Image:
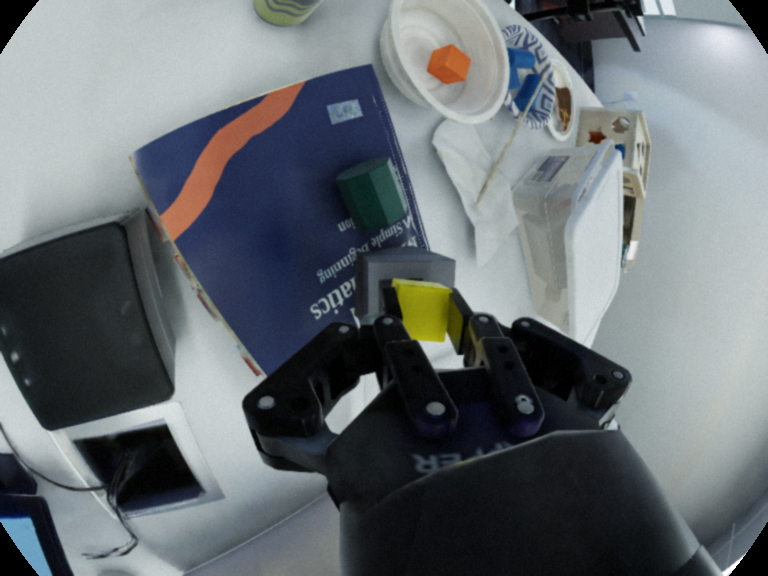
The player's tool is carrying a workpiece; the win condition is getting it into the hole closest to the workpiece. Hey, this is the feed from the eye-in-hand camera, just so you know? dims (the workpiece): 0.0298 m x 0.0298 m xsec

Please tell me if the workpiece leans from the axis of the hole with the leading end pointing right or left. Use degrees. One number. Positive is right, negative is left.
+5
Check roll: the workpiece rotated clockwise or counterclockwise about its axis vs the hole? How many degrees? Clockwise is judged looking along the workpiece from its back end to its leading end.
clockwise, 7°
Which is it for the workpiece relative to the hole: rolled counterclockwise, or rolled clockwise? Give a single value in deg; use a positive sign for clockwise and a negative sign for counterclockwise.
+7
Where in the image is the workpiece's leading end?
[413, 304]
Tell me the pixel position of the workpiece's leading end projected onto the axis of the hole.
[407, 309]
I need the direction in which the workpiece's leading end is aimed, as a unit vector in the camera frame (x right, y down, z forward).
[-0.08, -0.13, 0.99]
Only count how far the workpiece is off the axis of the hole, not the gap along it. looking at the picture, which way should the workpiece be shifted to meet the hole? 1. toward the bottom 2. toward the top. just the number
1
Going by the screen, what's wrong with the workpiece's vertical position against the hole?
It's high
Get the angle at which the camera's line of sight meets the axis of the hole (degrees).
20°
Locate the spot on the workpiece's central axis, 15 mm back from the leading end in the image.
[417, 308]
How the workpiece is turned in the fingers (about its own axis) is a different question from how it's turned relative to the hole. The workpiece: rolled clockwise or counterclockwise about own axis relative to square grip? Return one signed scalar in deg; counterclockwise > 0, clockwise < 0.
-7
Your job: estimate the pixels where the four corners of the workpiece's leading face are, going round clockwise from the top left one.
[392, 277], [439, 283], [432, 328], [386, 325]
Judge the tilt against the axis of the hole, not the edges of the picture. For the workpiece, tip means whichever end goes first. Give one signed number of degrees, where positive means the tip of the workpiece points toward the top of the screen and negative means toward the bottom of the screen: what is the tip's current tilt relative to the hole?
-6
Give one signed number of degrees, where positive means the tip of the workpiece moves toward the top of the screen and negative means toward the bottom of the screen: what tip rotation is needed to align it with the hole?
6
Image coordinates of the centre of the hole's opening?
[400, 301]
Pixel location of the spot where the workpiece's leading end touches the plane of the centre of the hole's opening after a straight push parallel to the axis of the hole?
[406, 296]
